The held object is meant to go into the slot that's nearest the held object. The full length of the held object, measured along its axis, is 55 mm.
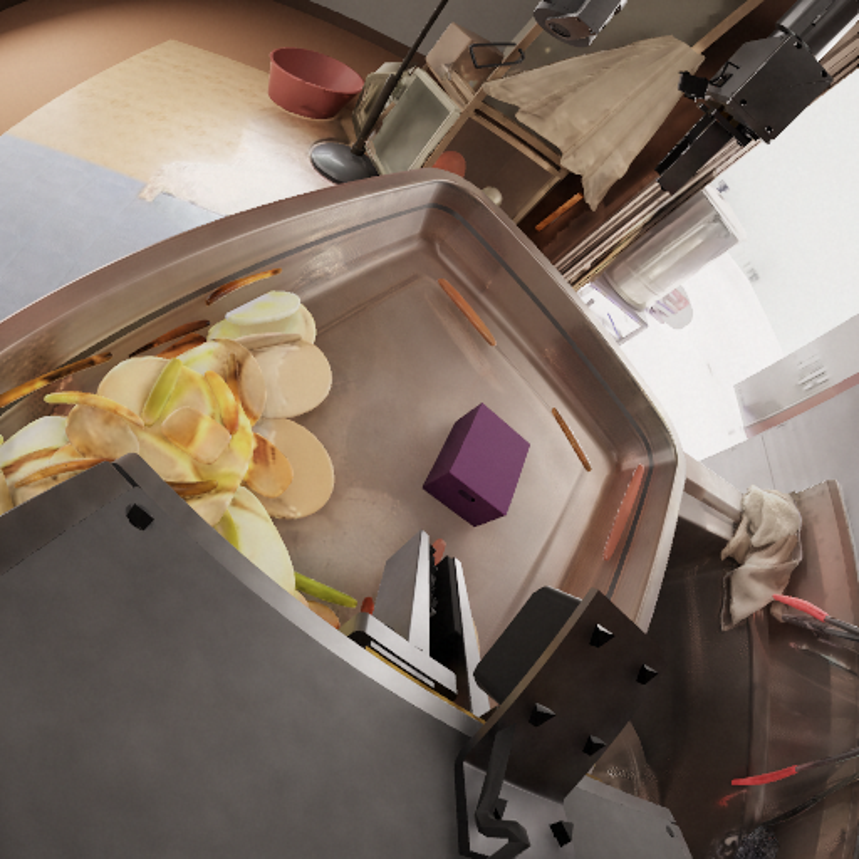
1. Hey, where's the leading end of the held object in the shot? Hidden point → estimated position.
[442, 539]
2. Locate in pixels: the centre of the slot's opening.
[466, 495]
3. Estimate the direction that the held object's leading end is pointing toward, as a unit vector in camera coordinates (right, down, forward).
[0.43, -0.66, 0.61]
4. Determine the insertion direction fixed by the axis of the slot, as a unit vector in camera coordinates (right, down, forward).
[0.38, -0.69, 0.62]
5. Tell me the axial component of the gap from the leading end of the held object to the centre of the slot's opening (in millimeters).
22
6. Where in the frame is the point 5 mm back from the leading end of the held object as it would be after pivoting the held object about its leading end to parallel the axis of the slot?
[438, 549]
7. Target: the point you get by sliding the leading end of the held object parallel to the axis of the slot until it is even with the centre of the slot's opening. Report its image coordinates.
[460, 499]
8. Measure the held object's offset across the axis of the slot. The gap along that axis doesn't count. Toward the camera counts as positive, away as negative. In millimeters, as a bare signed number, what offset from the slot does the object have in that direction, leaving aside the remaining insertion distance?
-5
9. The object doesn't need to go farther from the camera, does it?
No, it doesn't.
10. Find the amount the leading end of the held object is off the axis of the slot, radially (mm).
5
